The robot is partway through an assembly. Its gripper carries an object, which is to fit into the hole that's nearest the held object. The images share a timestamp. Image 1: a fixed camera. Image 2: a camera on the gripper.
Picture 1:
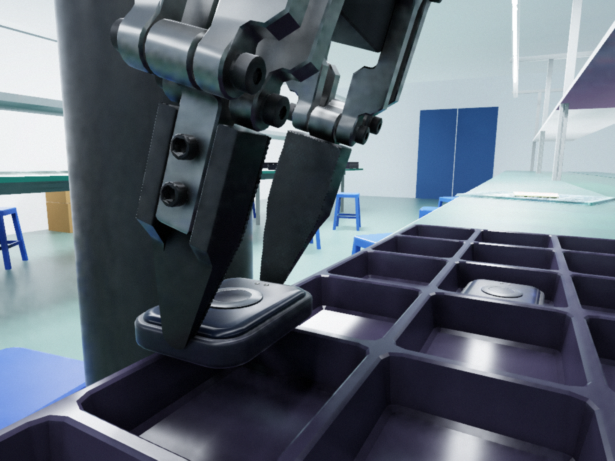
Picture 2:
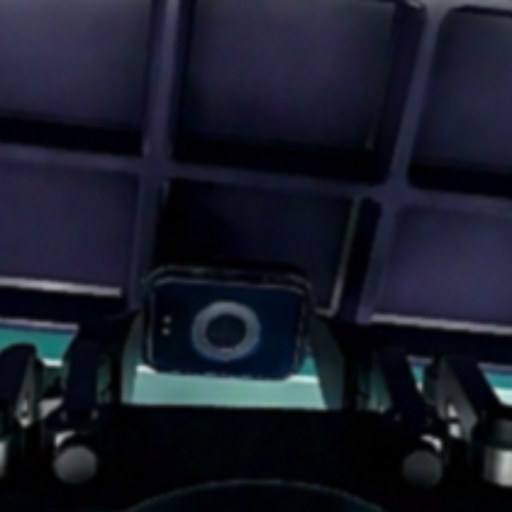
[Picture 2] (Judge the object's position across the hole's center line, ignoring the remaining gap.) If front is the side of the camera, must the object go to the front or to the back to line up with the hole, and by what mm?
To the front, 9.0 mm.

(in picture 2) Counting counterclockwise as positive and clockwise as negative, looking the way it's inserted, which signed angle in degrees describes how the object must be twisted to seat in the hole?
-2°

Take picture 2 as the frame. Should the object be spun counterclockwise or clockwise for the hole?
Clockwise

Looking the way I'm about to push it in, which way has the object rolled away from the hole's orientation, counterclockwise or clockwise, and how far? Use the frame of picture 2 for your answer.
Counterclockwise, 2°.

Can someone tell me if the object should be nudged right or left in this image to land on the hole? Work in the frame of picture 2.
It should be nudged right.
